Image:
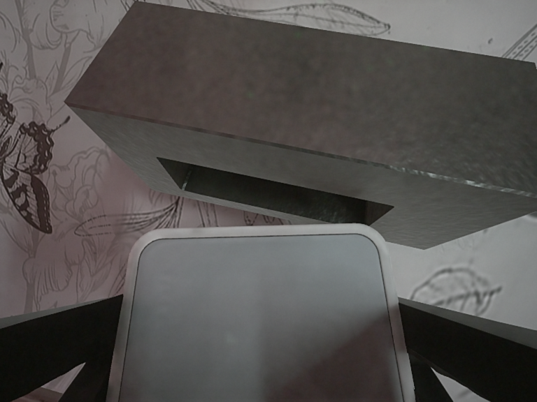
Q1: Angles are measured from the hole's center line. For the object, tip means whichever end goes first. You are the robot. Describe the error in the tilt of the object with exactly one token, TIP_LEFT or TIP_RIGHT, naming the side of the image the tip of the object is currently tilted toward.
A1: TIP_LEFT
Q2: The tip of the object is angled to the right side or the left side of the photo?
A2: It is angled to the left side.
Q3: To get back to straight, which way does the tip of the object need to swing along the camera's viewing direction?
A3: Away from the camera
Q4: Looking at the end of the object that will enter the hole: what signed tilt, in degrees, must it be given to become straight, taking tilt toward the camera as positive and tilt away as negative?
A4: -1.5°
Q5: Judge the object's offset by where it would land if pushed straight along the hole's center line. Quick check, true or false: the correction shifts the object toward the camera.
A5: True
